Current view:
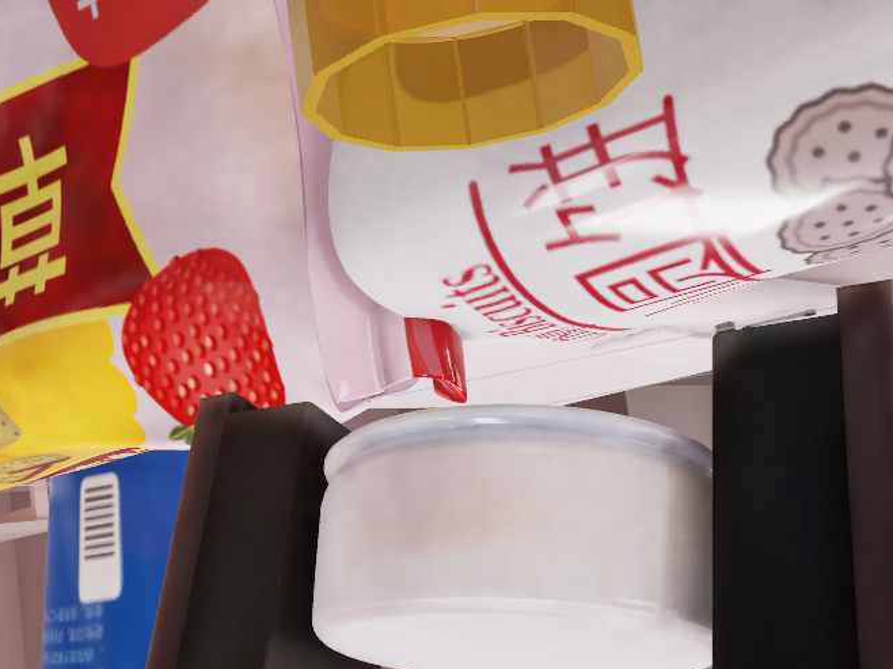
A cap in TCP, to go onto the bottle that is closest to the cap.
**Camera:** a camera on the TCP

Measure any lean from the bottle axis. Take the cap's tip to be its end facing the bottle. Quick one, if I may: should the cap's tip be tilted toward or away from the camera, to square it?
Toward

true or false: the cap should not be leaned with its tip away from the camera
true

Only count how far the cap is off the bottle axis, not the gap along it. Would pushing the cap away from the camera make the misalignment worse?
Yes

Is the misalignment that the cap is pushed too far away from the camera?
Yes

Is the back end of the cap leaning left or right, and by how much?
Left, 10°

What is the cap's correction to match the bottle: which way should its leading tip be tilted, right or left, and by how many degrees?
Left, 10 degrees

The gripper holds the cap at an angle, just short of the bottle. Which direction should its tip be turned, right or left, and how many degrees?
Left, 10 degrees
